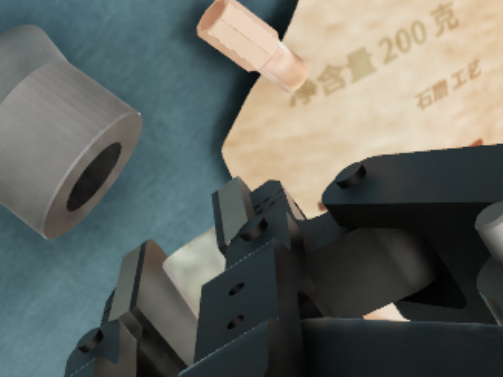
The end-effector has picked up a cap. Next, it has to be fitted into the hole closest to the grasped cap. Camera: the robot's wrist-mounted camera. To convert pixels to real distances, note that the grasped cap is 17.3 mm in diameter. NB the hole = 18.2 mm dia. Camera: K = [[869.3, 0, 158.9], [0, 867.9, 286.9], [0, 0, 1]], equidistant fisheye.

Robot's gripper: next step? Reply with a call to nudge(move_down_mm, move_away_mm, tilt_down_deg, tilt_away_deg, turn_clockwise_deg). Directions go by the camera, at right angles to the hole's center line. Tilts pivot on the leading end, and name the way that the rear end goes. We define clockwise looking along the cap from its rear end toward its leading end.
nudge(2.0, -0.3, -19, -4, 0)
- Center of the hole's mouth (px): (94, 177)
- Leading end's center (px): (195, 241)
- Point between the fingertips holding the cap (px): (210, 262)
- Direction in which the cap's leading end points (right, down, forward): [-0.55, -0.83, 0.05]
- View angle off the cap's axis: 86.1 degrees
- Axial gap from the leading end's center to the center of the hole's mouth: 25.6 mm
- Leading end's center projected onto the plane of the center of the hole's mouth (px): (100, 169)
